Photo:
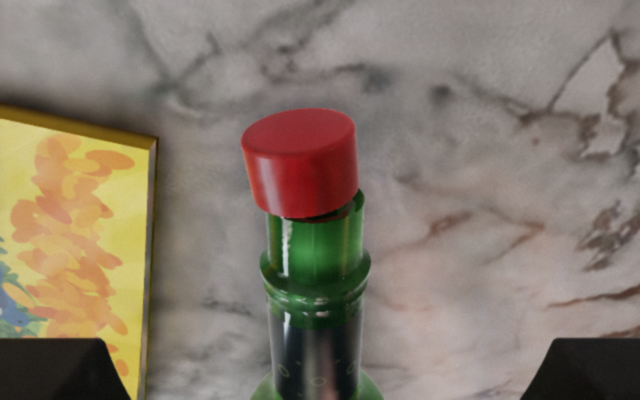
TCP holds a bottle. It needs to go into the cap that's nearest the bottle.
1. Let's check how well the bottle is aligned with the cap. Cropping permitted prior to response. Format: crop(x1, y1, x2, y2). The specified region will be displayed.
crop(150, 60, 490, 400)
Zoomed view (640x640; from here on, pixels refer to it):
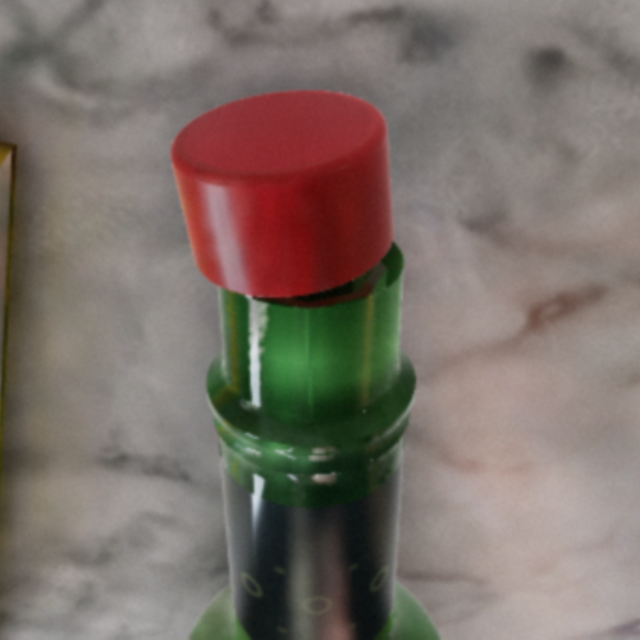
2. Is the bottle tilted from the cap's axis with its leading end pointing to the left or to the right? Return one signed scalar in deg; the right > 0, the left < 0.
6
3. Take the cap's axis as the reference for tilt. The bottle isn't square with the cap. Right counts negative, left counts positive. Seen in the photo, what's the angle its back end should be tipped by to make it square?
-6°
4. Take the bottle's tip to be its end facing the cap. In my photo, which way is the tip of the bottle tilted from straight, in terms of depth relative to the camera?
Away from the camera
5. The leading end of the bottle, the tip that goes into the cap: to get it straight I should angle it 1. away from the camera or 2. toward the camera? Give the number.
2
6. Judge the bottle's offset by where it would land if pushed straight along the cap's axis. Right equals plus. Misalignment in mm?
2 mm
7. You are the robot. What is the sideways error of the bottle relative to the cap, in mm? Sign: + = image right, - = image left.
+2 mm
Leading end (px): (310, 258)
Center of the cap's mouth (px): (293, 238)
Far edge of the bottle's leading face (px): (302, 218)
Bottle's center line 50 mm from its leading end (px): (313, 550)
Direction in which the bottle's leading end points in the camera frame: [0.00, -0.88, -0.48]
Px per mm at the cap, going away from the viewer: 4.4
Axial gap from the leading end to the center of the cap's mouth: 3 mm
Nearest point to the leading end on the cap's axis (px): (297, 261)
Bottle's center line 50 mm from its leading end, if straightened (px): (347, 526)
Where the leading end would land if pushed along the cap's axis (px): (306, 235)
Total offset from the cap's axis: 2 mm
